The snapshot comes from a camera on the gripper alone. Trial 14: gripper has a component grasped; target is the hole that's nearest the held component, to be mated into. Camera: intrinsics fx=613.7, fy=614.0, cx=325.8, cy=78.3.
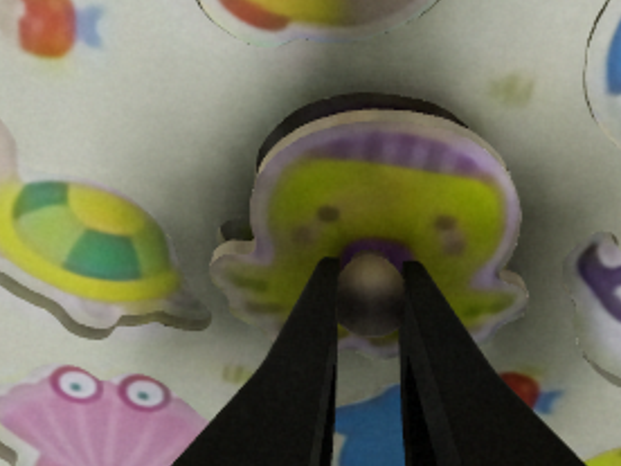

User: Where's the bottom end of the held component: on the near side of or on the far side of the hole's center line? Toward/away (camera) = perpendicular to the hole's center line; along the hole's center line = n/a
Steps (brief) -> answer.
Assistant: Leading end at (374, 249), hole at (367, 228)
Gap along the axis ≈ 12.5 mm
Pushed straight in, it lands at (371, 208)
Its miss has a component of 19.4 px to the near side
Scale that way ≈ 3.99 px/mm
Offset = 19.4 / 3.99 = 4.9 mm
Answer: near side
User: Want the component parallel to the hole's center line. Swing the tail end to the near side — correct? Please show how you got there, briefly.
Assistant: Leading end at (374, 249)
10 mm back along its center line: (375, 291)
If it were straight, that would be at (376, 288)
The difference has a component of 3.2 px to the far side
At about 4.53 px/mm, that's 3.2 / 4.53 = 0.7 mm
Its tail end leans asin(0.7 / 10) = 4° that way, so its leading end points to the near side
Answer: yes
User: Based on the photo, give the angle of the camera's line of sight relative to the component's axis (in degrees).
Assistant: 44
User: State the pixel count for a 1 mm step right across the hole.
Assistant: 4.8
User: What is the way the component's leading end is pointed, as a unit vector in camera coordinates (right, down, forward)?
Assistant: [0.04, -0.47, 0.88]
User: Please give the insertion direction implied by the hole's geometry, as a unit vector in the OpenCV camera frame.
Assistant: [0.03, -0.41, 0.91]
